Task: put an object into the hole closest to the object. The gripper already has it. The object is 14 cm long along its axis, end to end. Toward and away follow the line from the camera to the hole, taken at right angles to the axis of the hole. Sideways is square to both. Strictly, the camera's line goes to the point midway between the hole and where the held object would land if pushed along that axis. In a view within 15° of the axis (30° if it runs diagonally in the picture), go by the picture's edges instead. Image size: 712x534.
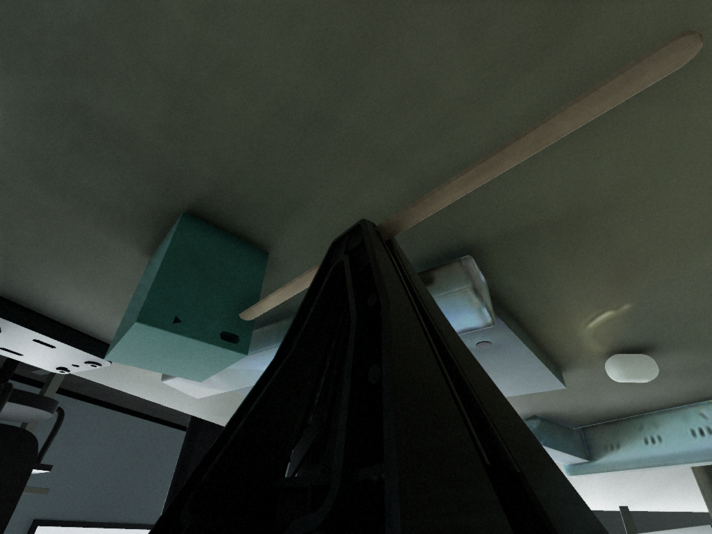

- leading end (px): [243, 318]
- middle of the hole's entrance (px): [230, 337]
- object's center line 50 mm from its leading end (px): [317, 272]
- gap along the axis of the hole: 9 mm
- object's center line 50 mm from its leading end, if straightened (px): [319, 263]
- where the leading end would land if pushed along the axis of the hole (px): [233, 325]
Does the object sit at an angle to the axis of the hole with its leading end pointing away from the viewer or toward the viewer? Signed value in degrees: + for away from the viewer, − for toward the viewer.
3
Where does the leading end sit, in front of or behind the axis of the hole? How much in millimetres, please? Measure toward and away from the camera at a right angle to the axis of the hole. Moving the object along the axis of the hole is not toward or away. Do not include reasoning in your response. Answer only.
behind, 4 mm
